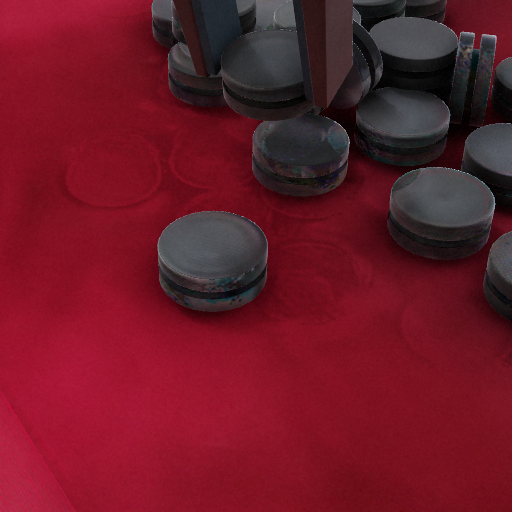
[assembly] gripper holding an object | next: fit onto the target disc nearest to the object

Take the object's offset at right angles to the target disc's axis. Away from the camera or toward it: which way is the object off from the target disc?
toward

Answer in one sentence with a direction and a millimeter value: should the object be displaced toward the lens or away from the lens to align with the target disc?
It should be displaced 3.7 mm away from the lens.

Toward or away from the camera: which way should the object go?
Away from the camera

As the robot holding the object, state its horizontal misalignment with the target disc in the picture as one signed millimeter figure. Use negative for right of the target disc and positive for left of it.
+9.8 mm

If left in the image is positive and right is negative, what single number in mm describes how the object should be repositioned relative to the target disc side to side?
-9.8 mm

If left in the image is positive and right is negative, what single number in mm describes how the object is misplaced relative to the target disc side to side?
+9.8 mm

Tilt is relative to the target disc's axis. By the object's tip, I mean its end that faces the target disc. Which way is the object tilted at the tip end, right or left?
Right

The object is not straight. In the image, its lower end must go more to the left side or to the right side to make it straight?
left

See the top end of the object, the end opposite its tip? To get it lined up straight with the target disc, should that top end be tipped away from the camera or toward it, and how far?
Away from the camera, 6 degrees.

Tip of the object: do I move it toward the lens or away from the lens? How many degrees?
Toward the lens, 6°

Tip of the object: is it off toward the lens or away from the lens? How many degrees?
Away from the lens, 6°
